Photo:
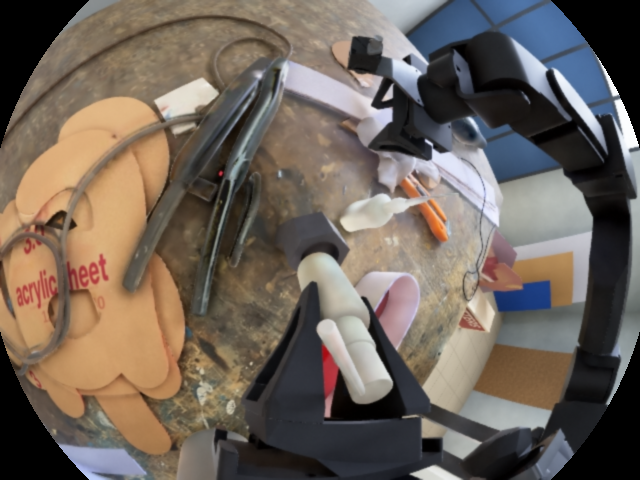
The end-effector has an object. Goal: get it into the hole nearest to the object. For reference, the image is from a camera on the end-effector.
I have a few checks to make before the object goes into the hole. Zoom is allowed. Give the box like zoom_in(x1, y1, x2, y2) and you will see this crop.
zoom_in(200, 170, 430, 400)
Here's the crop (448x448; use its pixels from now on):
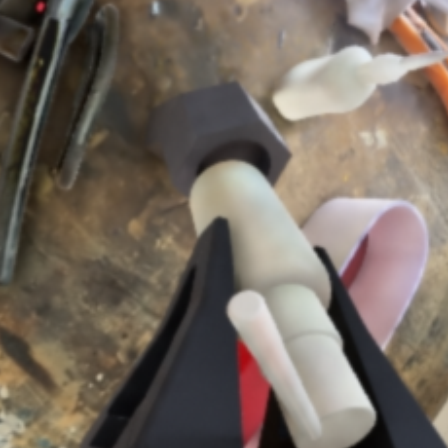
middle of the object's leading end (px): (229, 196)
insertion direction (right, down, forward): [-0.28, -0.57, 0.77]
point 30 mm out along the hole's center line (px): (256, 219)
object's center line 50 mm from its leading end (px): (258, 262)
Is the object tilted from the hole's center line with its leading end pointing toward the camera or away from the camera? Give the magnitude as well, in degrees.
away, 19°
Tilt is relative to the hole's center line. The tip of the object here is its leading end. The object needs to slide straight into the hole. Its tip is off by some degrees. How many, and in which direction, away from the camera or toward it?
19 degrees, away from the camera.
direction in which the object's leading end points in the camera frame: [-0.19, -0.29, 0.94]
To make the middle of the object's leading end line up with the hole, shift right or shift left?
right
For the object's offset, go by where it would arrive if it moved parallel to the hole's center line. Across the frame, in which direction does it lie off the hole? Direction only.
left
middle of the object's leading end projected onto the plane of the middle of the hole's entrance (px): (220, 176)
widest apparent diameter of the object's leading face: 79 px
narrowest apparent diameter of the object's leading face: 70 px
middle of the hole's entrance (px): (234, 171)
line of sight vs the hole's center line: 43°
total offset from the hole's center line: 6.3 mm
